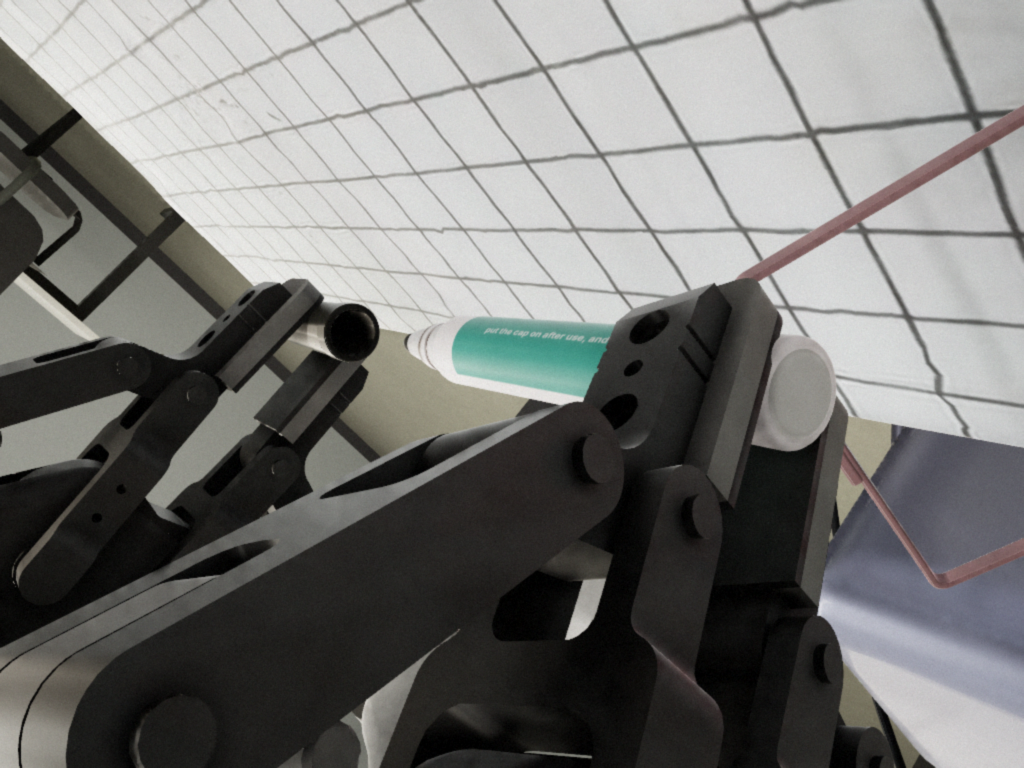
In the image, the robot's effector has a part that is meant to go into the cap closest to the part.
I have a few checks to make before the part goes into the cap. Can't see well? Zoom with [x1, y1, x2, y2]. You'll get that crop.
[300, 240, 510, 450]
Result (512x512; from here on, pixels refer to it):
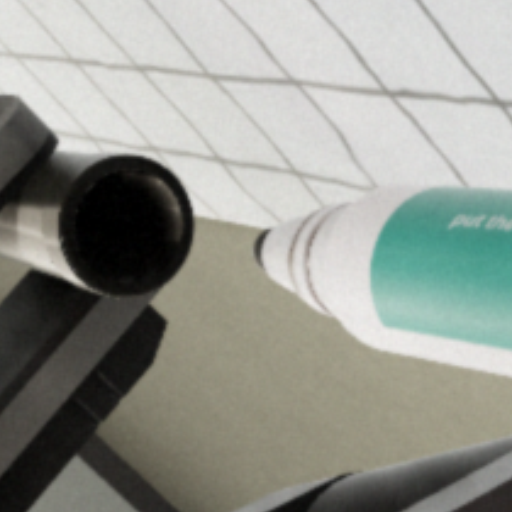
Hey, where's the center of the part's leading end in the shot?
(258, 248)
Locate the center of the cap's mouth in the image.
(129, 227)
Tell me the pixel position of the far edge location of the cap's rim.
(182, 237)
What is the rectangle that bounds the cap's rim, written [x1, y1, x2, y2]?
[75, 169, 182, 284]
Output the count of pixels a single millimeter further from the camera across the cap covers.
8.4
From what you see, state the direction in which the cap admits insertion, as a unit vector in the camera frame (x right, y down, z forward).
[-0.52, -0.12, 0.84]
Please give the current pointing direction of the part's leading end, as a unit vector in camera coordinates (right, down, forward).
[-0.52, -0.09, 0.85]
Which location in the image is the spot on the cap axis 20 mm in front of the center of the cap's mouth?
(202, 241)
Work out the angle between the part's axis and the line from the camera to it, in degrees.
25°
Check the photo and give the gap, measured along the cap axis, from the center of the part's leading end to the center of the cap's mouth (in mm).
16.9 mm
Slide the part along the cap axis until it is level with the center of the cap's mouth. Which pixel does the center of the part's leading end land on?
(194, 236)
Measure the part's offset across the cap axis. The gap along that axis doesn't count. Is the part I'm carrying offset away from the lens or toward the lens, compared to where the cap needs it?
It's offset away from the lens.
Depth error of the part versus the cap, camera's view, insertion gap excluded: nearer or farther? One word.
farther
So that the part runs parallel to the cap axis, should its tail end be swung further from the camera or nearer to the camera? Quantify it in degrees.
0°
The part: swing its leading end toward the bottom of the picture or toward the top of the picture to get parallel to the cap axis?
Up
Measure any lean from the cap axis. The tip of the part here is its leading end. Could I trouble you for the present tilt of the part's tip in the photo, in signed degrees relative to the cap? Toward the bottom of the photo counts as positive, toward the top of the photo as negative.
+2°
